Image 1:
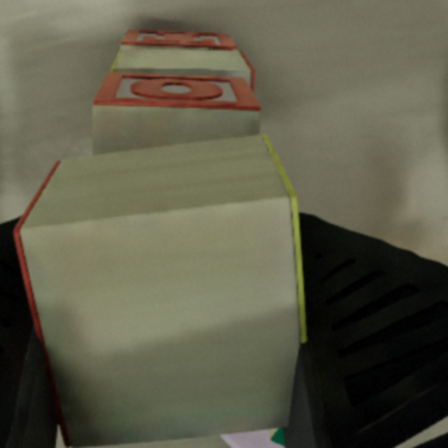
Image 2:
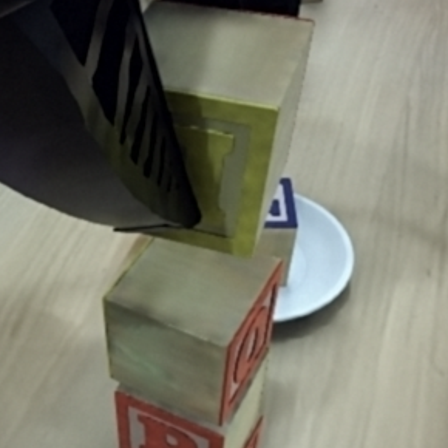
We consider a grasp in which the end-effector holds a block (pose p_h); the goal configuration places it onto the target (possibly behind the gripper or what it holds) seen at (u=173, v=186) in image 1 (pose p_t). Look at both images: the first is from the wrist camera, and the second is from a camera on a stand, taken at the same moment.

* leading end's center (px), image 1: (173, 240)
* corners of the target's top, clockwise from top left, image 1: (91, 100), (262, 106), (249, 267), (91, 262)
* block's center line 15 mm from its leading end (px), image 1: (172, 283)
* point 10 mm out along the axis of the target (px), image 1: (174, 206)
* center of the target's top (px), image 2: (194, 278)
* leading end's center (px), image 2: (195, 192)
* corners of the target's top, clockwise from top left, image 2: (164, 219), (285, 259), (230, 349), (100, 297)
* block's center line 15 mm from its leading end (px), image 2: (201, 123)
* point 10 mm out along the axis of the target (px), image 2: (196, 244)
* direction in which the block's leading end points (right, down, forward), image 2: [0.03, 0.66, 0.75]
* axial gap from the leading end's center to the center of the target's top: 23 mm
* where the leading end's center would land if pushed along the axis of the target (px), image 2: (191, 277)
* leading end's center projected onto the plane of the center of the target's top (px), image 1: (173, 190)
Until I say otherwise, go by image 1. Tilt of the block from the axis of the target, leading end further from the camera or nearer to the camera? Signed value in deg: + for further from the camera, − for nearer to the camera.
2
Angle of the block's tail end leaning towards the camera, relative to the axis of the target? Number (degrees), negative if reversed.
2
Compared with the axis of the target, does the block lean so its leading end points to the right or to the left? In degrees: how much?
1 deg right
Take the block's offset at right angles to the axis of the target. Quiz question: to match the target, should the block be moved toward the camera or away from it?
Toward it
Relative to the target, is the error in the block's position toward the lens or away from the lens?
Away from the lens
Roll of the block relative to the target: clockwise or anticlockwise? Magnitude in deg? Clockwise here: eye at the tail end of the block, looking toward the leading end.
10 deg anticlockwise
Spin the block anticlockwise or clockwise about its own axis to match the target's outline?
clockwise
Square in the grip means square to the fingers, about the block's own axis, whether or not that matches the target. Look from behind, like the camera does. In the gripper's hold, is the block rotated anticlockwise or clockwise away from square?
It's rotated anticlockwise by 7 degrees.
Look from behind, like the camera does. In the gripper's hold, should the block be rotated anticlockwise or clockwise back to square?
It should be rotated clockwise by 7 degrees.
